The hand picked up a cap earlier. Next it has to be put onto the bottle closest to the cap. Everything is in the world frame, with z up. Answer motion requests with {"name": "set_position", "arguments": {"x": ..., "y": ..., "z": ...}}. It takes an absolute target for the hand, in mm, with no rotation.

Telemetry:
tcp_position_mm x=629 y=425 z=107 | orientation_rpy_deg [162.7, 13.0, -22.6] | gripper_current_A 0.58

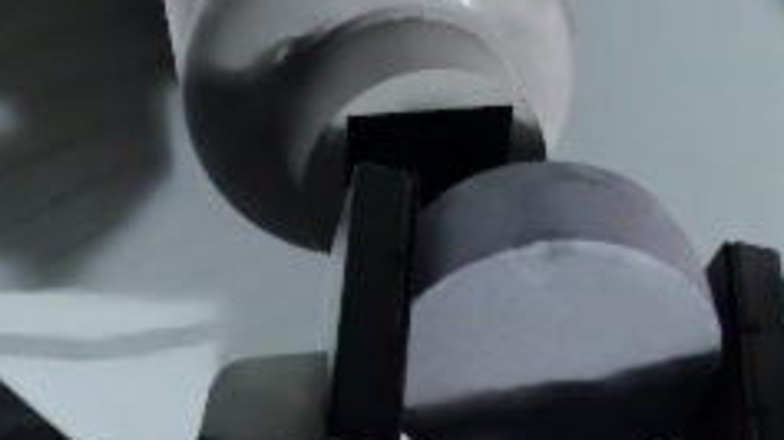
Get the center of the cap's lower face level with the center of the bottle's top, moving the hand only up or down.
{"name": "set_position", "arguments": {"x": 629, "y": 425, "z": 93}}
